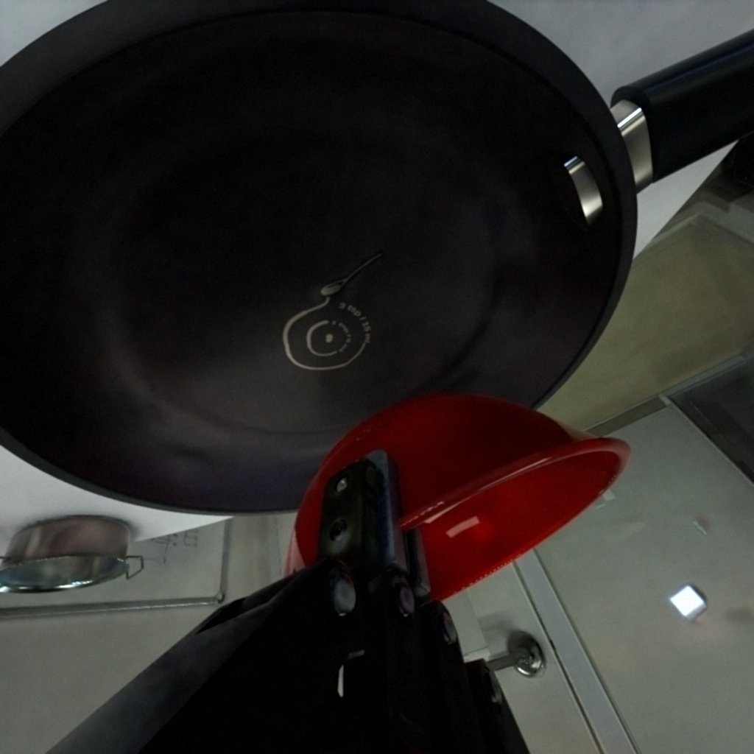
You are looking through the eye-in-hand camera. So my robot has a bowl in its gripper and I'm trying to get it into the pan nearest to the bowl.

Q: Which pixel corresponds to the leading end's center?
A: (404, 456)
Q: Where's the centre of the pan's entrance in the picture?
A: (351, 400)
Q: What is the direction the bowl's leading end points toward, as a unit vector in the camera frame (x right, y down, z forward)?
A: [-0.38, -0.67, 0.64]
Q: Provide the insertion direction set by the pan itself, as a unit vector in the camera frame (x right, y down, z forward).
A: [-0.25, -0.75, 0.61]
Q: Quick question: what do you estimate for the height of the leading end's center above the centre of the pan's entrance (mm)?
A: 35.1 mm
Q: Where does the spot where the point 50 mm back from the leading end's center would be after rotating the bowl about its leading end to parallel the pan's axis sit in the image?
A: (439, 557)
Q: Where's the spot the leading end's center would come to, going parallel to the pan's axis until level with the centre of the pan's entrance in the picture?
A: (386, 403)
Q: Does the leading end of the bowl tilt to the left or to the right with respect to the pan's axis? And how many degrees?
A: Left, 8.0°
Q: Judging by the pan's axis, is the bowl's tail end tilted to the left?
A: No
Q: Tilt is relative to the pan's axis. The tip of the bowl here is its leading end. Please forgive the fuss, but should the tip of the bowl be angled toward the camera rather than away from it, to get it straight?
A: Yes
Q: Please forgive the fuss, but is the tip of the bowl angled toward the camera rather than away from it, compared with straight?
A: No
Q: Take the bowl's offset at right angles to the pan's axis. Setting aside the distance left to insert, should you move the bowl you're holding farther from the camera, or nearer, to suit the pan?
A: Nearer
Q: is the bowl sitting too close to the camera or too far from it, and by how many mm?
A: too far from the camera, 13.2 mm
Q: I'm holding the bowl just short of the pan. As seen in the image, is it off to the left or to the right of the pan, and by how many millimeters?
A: To the right, 18.9 mm
